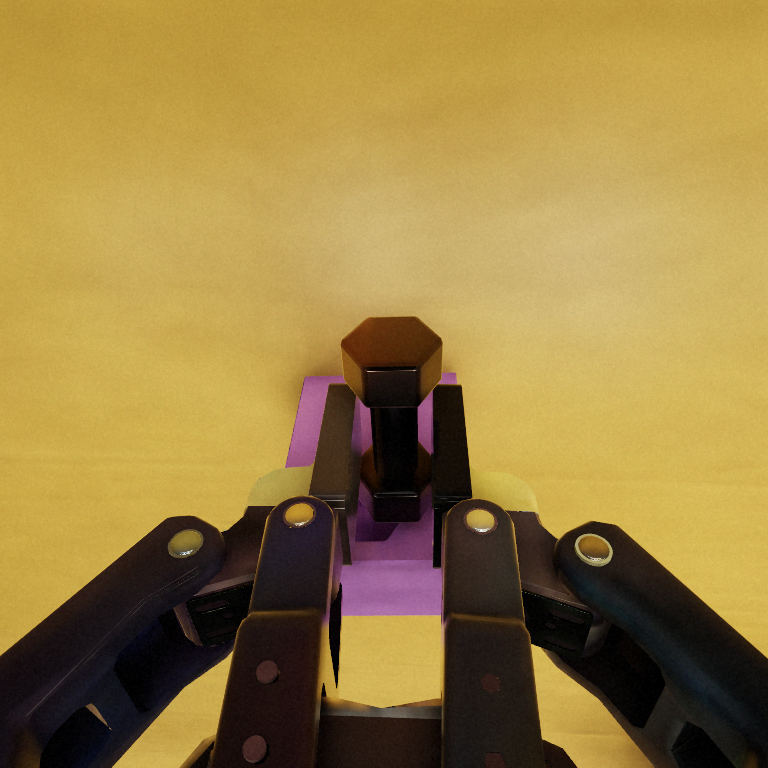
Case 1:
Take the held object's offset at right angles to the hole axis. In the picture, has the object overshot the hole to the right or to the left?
It has overshot to the right.
